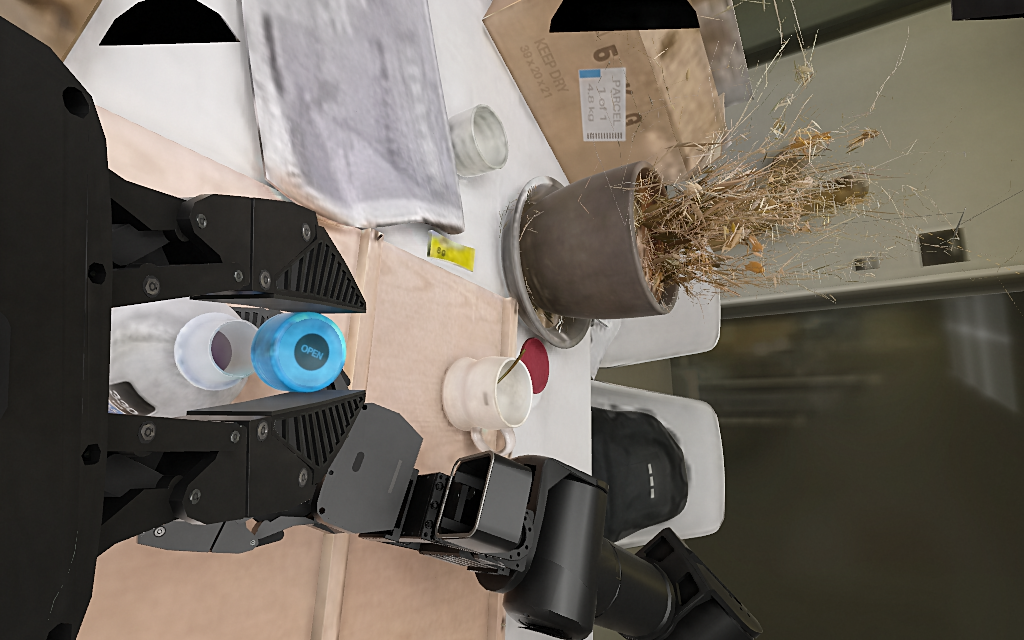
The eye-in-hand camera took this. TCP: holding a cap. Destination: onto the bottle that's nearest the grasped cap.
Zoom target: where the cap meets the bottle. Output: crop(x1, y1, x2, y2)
crop(160, 210, 380, 430)
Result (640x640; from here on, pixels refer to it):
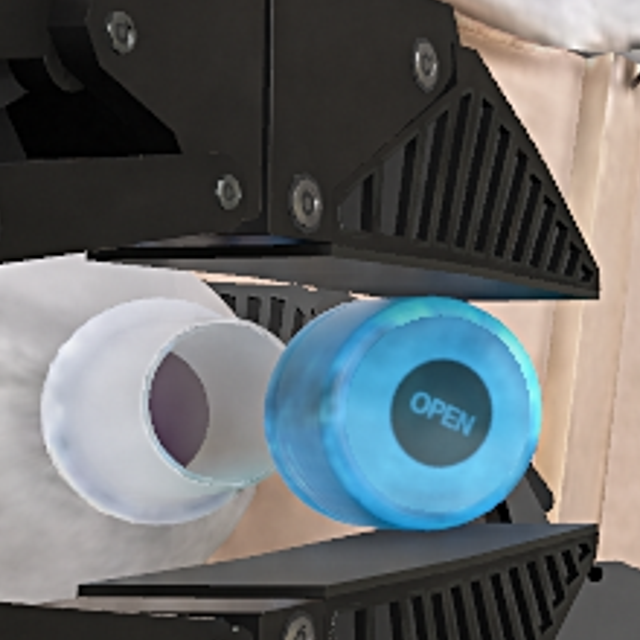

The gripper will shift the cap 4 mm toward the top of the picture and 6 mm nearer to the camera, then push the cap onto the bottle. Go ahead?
Not yet. Swing the cap's rear end 3 degrees toward the top of the picture and 9 degrees further from the camera, pivoting on its leading end. Then make that move, and guide it straight on.
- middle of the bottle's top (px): (225, 403)
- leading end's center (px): (379, 412)
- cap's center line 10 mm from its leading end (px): (415, 412)
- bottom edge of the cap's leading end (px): (388, 525)
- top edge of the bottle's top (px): (216, 315)
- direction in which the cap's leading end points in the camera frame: [-0.76, 0.03, 0.65]
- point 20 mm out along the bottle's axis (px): (309, 393)
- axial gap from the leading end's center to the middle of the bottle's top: 27 mm
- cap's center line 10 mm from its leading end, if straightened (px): (425, 407)
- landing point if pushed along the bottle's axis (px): (266, 424)
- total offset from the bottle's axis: 7 mm
